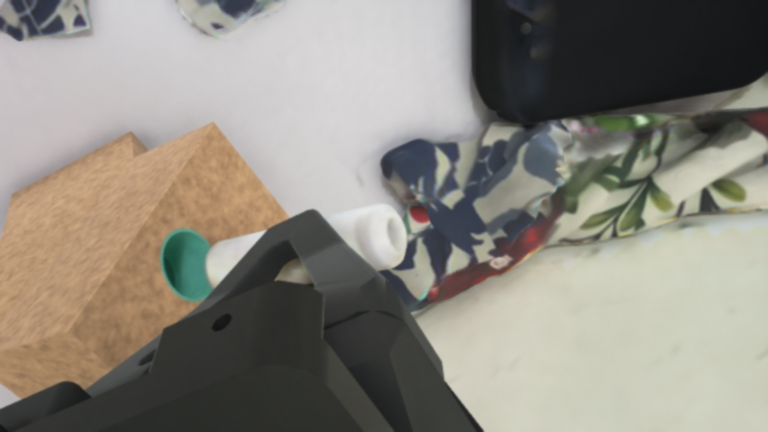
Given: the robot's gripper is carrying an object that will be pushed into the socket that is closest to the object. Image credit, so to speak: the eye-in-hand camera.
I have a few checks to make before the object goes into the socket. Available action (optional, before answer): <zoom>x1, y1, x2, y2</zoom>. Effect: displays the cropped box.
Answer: <zoom>40, 112, 360, 432</zoom>
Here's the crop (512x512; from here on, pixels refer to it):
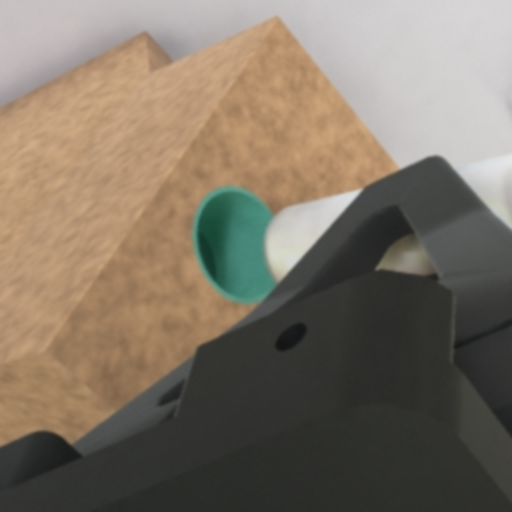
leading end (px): [288, 253]
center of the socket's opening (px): [240, 244]
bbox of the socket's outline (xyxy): [197, 191, 280, 298]
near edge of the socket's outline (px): [200, 256]
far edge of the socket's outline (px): [277, 233]
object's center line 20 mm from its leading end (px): [375, 235]
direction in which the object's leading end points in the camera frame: [-0.85, 0.19, 0.48]
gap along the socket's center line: 3 mm
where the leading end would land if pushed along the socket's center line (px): [275, 257]
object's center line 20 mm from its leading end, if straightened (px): [373, 227]
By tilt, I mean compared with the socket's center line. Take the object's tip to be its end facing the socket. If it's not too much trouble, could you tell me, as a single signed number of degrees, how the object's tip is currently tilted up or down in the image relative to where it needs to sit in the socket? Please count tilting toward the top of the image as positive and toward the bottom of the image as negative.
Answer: +4°
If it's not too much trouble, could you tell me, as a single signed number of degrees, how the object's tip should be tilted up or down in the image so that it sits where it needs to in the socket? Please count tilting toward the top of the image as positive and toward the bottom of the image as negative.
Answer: -4°
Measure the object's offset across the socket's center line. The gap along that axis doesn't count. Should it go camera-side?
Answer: Yes.
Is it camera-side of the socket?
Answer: No.
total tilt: 4°
